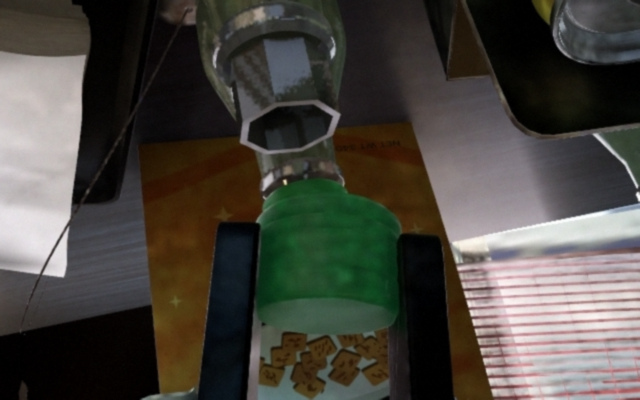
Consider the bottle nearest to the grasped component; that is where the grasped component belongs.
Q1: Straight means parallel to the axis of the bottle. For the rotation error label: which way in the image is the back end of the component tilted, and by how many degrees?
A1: Left, 12°
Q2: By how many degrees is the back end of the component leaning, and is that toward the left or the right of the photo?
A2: 12°, toward the left.
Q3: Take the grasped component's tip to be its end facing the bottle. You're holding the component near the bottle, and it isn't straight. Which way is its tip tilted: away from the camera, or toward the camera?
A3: away
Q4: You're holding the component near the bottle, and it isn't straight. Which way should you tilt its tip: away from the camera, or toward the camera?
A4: toward
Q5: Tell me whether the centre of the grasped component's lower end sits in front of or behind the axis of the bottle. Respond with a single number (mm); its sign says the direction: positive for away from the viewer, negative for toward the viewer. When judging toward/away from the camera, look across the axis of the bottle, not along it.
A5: -2.4
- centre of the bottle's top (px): (289, 128)
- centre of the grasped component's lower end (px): (328, 219)
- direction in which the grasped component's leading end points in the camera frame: [0.03, -0.90, 0.43]
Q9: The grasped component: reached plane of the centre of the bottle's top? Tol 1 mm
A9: no
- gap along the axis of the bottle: 21.4 mm
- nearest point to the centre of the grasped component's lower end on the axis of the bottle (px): (310, 228)
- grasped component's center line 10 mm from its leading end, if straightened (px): (339, 272)
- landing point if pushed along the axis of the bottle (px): (306, 118)
